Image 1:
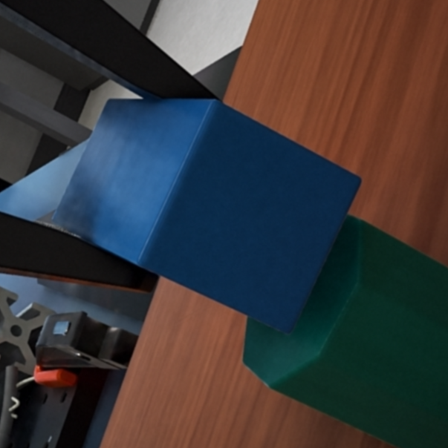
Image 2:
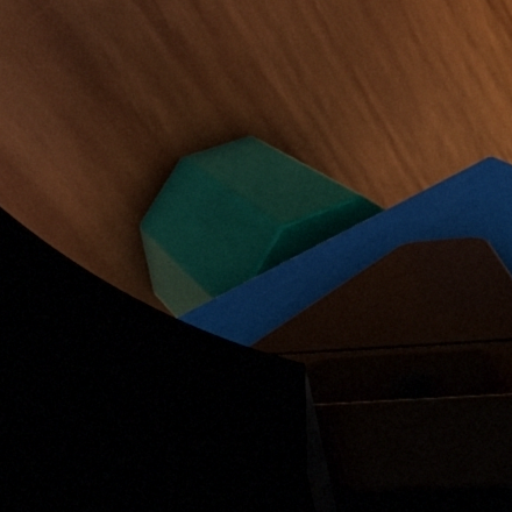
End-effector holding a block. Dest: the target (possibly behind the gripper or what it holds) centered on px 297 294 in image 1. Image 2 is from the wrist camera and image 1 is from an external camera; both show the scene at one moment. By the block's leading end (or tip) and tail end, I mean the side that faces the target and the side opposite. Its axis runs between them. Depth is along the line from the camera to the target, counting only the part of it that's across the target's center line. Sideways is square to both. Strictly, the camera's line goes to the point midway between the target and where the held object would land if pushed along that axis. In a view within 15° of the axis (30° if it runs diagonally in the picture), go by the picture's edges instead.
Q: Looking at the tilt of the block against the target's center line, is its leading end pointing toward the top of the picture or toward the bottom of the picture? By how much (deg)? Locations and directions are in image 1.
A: Up, 1.2°

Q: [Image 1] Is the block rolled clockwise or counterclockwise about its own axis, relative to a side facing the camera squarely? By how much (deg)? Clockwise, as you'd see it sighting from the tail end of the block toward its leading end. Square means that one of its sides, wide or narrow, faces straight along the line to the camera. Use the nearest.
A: Counterclockwise, 4.0°

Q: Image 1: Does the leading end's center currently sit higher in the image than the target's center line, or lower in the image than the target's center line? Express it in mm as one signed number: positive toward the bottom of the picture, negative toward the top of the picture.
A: -6.1

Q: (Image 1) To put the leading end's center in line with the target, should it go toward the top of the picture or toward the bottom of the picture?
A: Down

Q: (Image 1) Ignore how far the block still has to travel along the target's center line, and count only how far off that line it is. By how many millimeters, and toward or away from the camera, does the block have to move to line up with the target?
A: 4.0 mm toward the camera.

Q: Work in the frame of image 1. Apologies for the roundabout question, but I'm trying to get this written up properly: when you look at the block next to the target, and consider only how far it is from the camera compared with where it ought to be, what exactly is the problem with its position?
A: It's too far from the camera
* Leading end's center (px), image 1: (255, 235)
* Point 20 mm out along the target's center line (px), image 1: (209, 249)
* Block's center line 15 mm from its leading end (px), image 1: (187, 202)
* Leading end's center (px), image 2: (349, 318)
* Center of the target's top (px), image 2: (338, 310)
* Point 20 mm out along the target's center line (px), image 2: (411, 367)
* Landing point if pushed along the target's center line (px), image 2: (310, 288)
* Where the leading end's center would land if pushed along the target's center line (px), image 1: (304, 261)

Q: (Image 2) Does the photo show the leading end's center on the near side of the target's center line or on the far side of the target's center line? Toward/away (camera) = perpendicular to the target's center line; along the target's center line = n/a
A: Near side

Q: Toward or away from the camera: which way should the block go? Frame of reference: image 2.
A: Away from the camera

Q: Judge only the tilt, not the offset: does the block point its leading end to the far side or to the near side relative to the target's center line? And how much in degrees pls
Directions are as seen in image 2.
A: Near side, 1.1°
